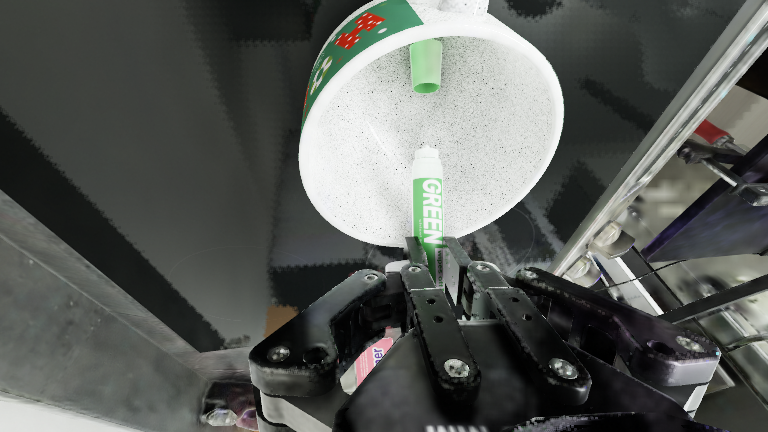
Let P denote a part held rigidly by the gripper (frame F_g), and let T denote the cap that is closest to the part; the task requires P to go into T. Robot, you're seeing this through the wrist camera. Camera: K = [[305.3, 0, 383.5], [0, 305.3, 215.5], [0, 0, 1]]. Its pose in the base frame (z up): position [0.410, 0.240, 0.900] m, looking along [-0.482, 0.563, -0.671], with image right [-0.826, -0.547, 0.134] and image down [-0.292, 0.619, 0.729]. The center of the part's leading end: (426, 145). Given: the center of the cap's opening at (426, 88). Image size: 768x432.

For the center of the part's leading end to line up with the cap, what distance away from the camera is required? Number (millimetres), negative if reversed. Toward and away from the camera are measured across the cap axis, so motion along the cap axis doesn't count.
-4.8

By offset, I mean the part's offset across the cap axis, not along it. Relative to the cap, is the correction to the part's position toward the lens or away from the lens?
Toward the lens

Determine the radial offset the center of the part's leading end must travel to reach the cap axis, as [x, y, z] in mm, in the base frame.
[2.9, -2.3, 3.1]

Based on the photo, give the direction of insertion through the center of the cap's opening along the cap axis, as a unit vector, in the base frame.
[0.30, -0.62, -0.73]

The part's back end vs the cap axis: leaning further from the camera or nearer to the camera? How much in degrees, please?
nearer, 5°

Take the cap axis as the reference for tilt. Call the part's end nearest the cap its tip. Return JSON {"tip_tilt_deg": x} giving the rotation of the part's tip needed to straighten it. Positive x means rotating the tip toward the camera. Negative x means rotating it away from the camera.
{"tip_tilt_deg": 5}

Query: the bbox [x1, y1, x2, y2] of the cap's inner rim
[413, 82, 438, 93]

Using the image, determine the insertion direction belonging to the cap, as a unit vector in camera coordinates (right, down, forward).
[0.00, -1.00, 0.00]

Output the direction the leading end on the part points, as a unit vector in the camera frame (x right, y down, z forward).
[0.00, -1.00, 0.08]

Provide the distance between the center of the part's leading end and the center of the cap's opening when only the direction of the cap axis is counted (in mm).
31.7 mm

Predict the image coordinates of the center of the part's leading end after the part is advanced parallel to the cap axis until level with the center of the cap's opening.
(426, 91)

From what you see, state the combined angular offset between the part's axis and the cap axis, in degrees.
5°
